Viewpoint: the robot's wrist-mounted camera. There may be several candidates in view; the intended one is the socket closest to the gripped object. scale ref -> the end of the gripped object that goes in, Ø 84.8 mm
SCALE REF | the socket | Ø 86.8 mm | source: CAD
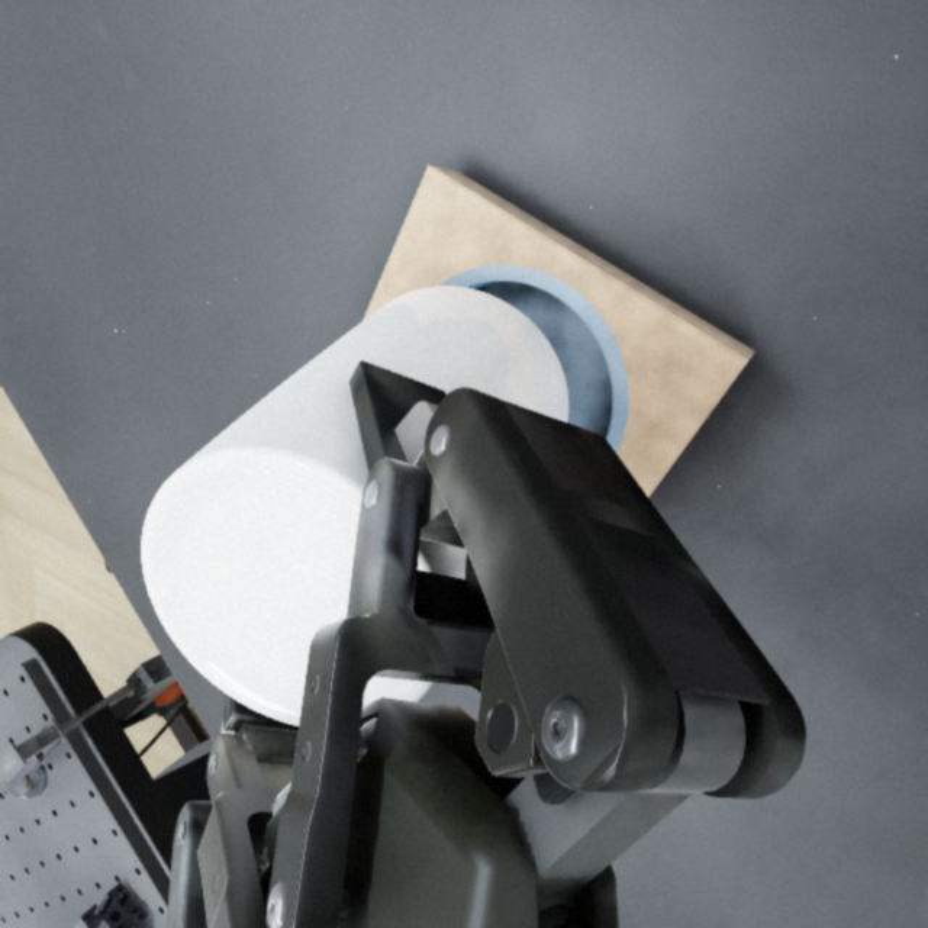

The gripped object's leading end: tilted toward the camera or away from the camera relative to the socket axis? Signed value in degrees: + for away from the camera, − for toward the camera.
7
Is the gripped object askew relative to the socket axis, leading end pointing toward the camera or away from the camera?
Away
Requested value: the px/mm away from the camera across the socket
2.4
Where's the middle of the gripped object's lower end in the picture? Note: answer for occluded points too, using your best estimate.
(453, 402)
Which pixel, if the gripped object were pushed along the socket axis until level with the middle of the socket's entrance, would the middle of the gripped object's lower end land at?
(474, 394)
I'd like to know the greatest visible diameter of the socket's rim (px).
227 px
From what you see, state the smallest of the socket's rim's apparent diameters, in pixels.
205 px
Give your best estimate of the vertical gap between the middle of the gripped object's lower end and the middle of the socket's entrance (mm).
18.1 mm
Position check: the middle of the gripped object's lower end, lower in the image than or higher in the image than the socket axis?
Higher
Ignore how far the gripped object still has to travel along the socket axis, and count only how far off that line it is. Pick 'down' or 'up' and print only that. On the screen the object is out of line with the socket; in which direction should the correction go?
down
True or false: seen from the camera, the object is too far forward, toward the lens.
False
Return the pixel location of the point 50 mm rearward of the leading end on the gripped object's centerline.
(408, 456)
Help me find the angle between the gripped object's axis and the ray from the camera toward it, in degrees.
25°
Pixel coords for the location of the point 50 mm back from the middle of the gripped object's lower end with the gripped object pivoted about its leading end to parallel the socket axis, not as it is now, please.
(378, 431)
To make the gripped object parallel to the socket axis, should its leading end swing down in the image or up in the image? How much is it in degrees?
Down, 12°
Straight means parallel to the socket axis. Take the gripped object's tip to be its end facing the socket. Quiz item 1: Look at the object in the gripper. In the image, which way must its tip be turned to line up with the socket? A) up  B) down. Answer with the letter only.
B
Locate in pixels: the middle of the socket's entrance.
(500, 398)
